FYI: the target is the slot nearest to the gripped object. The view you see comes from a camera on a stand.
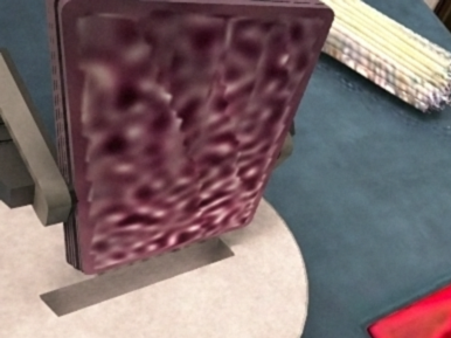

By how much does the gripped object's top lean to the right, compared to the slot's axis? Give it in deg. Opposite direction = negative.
4
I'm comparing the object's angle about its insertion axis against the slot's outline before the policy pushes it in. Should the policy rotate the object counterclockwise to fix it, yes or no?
No.
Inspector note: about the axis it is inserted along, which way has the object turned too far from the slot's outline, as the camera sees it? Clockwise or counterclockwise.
counterclockwise
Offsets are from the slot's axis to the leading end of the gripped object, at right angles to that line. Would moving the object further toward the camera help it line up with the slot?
Yes
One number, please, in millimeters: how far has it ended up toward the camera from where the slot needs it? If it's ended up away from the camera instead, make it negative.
-3 mm
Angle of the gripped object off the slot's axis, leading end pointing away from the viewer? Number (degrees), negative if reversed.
-2
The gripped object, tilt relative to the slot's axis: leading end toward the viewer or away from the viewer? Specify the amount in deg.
Toward, 2°
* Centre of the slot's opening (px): (147,273)
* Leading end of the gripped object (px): (167,244)
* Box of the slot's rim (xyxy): [39, 239, 235, 314]
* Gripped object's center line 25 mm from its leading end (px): (176,200)
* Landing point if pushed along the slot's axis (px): (166,266)
